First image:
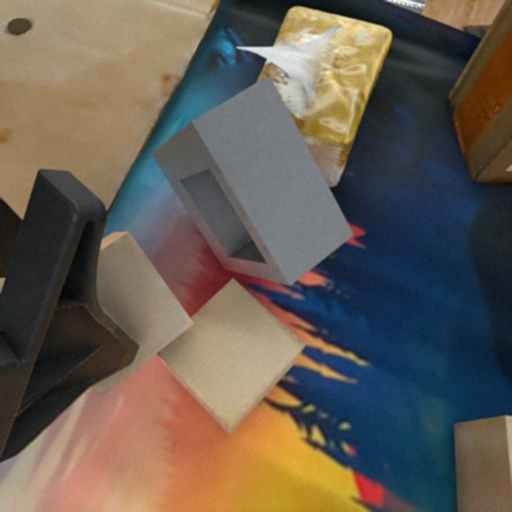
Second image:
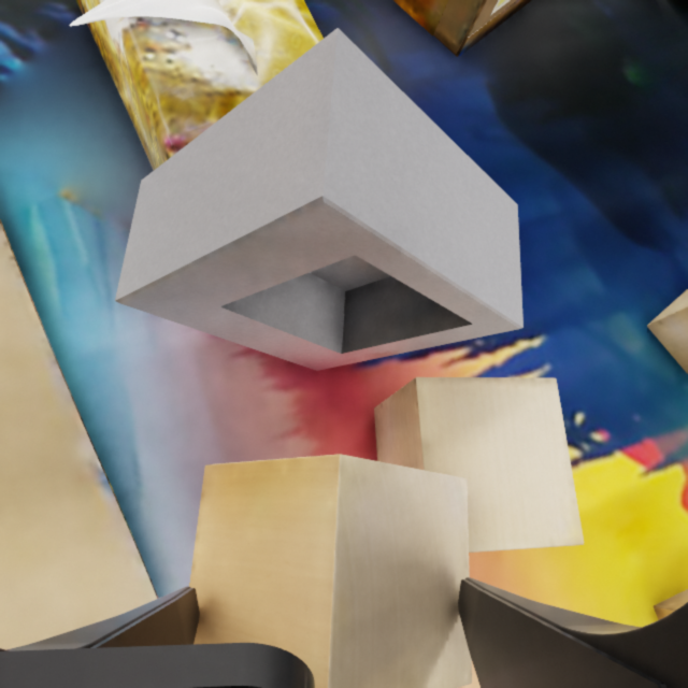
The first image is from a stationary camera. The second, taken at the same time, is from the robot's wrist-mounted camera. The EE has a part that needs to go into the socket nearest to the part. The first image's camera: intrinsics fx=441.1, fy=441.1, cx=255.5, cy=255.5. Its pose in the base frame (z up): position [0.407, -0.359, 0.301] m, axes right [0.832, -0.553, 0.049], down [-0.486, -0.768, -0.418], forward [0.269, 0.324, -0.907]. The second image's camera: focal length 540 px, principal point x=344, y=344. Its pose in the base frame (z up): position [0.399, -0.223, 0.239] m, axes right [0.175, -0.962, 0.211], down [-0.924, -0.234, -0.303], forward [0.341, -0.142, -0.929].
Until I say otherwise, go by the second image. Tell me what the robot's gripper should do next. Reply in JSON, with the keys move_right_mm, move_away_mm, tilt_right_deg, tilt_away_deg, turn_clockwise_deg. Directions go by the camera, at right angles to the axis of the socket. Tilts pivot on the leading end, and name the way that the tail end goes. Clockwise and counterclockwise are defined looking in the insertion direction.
{"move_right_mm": 0.1, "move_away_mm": -6.2, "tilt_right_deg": -1, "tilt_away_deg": 0, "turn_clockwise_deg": 0}
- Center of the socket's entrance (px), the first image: x=220, y=218
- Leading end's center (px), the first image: x=151, y=274
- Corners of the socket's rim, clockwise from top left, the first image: x=179, y=179, x=209, y=168, x=267, y=264, x=228, y=256
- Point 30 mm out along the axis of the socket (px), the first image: x=178, y=247
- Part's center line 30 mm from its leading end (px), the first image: x=105, y=306
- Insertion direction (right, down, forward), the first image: [0.76, -0.57, 0.30]
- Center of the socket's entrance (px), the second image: x=346, y=315
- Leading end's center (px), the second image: x=336, y=471
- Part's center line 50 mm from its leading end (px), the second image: x=326, y=649
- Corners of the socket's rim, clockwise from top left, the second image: x=219, y=306, x=355, y=254, x=473, y=324, x=341, y=353
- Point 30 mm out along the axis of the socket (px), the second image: x=340, y=402
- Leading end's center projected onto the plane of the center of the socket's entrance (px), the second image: x=346, y=322
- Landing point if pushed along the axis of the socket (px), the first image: x=221, y=225
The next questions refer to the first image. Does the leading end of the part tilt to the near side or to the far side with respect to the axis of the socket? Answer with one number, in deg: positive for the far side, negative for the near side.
1
